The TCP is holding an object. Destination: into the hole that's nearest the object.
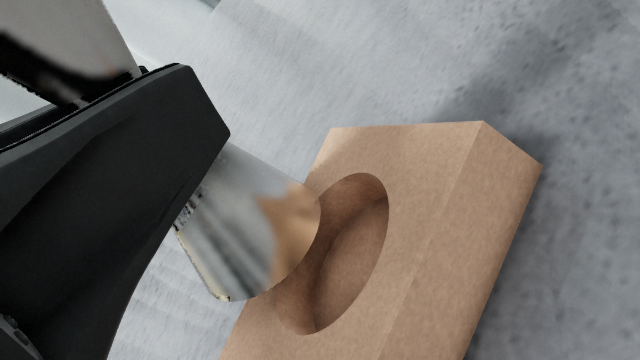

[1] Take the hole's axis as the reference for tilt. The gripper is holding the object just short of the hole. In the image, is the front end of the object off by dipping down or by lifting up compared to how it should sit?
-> down

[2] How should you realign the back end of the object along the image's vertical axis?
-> Tilt it down

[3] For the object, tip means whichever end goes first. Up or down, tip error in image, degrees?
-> Down 14.2°

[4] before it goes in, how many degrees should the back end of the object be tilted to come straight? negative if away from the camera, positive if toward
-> -12.9°

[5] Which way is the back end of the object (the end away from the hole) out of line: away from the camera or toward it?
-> Toward it

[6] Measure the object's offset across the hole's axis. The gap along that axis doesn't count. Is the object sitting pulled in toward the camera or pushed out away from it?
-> Pushed out away from the camera, 25.2 mm.

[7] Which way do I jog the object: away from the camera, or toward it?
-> toward

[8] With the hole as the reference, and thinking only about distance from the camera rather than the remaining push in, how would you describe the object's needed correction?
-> Closer to the camera
